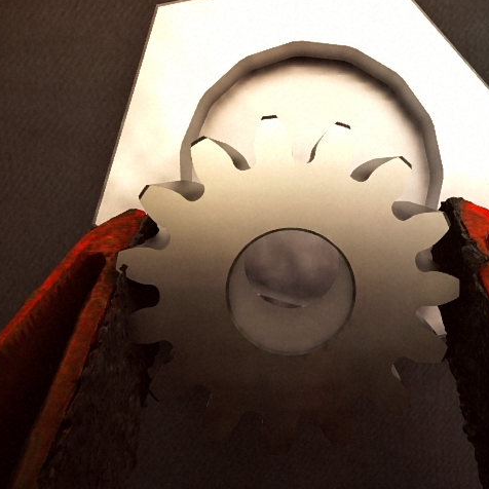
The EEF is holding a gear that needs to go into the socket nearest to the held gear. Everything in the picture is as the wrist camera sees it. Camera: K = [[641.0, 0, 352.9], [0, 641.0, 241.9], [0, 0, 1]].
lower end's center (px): (291, 261)
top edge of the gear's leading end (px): (291, 126)
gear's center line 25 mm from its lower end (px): (291, 291)
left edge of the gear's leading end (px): (156, 262)
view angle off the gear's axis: 9°
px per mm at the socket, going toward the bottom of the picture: 6.0

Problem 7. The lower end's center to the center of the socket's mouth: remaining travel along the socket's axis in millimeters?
Hard to tell when looking along the axis: roughly 0 to 9 mm. A side view would help.
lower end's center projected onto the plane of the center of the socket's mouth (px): (292, 258)

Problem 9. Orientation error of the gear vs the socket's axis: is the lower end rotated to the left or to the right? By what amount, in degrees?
left, 1°

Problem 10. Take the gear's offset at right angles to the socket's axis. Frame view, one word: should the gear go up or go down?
up

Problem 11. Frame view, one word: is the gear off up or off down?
down

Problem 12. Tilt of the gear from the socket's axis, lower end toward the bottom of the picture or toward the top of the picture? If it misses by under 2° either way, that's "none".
up

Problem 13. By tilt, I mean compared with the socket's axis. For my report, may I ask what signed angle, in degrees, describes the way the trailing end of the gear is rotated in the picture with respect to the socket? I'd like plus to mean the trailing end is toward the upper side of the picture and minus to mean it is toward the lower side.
-3°
